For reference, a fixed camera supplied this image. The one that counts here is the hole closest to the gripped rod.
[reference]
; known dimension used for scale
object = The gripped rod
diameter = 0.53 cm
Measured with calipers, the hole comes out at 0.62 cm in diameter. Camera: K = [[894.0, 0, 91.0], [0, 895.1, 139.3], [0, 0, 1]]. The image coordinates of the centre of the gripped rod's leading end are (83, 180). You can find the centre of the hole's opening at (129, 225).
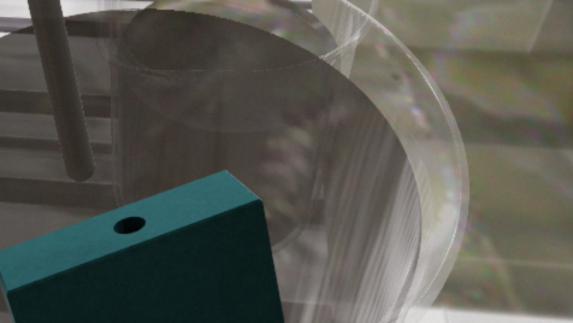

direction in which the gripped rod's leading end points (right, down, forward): [0.19, 0.92, 0.35]

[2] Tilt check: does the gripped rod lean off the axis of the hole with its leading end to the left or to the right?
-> left

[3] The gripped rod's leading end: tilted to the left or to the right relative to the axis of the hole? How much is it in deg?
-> left, 2°
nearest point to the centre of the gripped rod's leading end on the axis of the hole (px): (115, 167)
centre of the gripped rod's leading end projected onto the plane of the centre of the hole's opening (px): (98, 238)
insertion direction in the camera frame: [0.23, 0.89, 0.39]

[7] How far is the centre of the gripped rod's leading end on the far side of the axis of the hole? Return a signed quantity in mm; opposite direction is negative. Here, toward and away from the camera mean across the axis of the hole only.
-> -2

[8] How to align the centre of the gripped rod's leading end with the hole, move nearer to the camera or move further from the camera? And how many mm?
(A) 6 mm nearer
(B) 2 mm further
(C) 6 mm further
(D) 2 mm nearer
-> B
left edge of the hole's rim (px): (113, 229)

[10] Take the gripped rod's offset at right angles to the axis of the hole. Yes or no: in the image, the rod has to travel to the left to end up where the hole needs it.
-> No
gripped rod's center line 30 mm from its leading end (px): (47, 20)
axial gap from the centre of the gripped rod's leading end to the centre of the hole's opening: 12 mm
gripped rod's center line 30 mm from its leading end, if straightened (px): (40, 23)

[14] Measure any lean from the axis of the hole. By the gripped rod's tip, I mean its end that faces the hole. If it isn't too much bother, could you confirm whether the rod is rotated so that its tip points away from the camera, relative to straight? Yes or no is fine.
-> No

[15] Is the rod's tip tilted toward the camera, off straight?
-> Yes.
